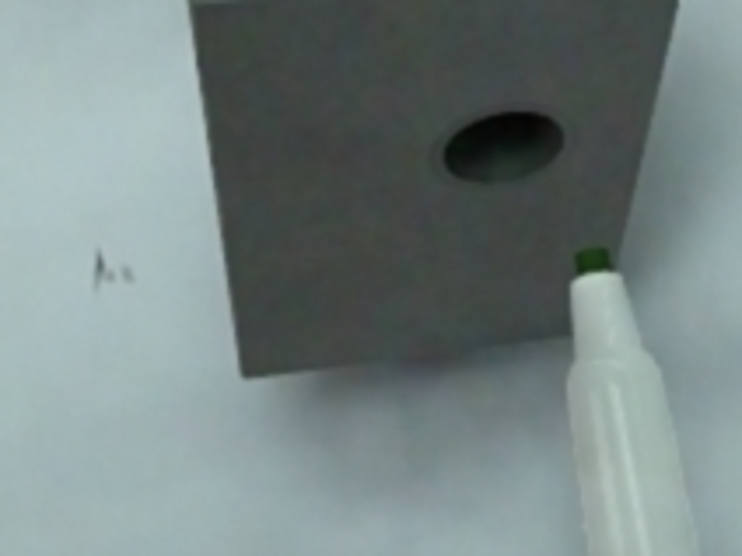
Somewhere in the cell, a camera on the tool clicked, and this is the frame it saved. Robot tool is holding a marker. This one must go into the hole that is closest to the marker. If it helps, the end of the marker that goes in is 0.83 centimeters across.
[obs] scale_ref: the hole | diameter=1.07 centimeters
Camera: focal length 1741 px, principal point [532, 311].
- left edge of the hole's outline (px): [443, 162]
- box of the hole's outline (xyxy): [443, 111, 564, 183]

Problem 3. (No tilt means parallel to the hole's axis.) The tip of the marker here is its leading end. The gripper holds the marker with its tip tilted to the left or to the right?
The tip is tilted to the right.

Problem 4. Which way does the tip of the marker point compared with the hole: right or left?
Right
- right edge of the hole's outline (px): [564, 134]

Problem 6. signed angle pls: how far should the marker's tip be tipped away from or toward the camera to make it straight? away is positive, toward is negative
+7°

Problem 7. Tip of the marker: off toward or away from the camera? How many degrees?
Toward, 7°
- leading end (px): [591, 254]
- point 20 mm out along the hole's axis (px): [549, 349]
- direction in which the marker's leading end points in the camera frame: [-0.15, -0.92, 0.35]
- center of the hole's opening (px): [503, 148]

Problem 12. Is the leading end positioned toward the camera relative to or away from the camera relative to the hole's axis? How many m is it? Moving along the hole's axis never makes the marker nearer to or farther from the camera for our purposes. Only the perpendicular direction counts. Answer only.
0.002 m toward
